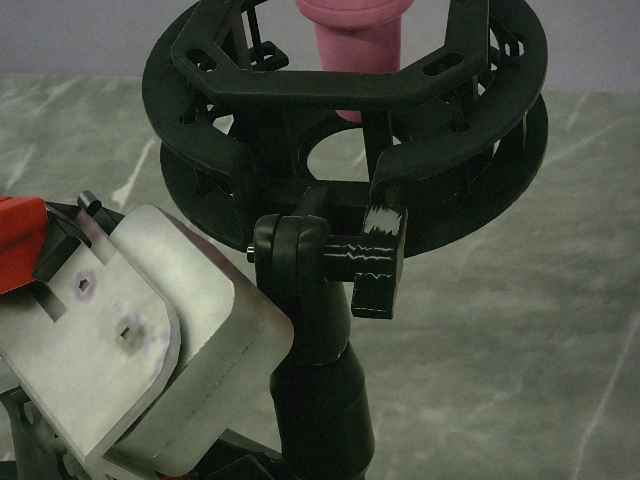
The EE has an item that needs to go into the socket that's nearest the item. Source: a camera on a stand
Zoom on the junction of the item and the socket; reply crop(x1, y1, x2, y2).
crop(210, 0, 490, 280)
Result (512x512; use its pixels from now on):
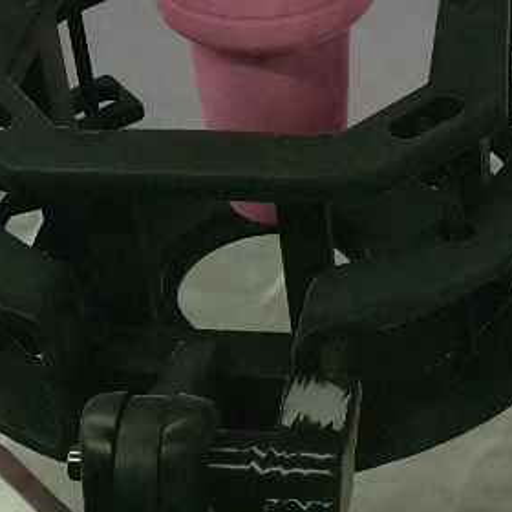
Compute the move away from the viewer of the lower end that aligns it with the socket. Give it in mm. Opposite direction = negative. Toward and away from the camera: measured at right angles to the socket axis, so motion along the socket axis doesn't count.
-6
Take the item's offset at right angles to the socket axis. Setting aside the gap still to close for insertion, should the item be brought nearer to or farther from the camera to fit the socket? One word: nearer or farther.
nearer
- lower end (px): (282,195)
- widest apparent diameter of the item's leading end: 112 px
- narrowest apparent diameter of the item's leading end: 64 px
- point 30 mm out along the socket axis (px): (243,104)
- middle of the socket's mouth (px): (262,268)
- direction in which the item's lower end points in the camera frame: [0.08, 0.74, 0.66]
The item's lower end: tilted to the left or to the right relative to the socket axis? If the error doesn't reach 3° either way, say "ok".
ok
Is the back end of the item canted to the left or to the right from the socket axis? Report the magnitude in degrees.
right, 1°
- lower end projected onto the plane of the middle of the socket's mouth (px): (287,240)
